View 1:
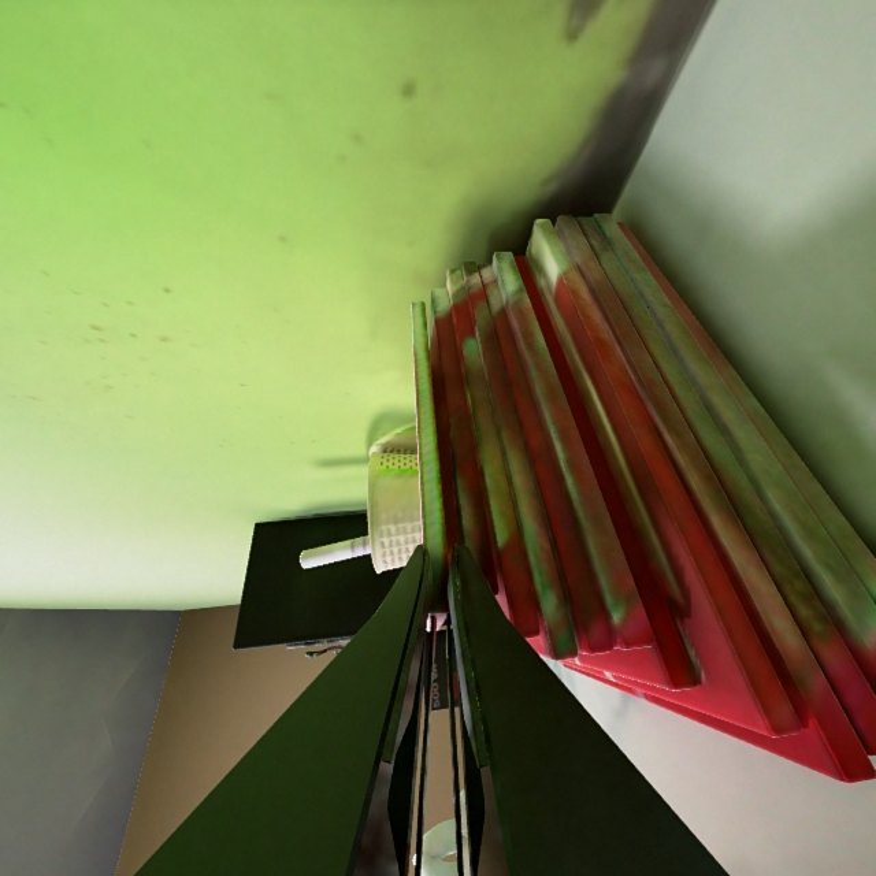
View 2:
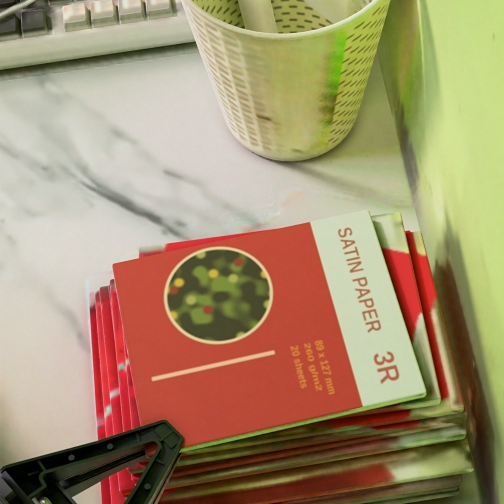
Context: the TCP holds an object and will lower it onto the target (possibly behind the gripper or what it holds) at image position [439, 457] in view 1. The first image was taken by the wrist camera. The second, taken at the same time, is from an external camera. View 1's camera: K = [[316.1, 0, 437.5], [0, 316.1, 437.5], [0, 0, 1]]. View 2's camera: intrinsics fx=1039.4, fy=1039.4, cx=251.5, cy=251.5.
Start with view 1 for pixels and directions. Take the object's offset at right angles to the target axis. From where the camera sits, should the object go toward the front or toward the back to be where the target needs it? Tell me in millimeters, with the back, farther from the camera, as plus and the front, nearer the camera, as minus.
+10.6 mm
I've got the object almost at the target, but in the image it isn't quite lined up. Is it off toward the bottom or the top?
bottom
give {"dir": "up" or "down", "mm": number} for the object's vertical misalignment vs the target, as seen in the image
{"dir": "down", "mm": 6.8}
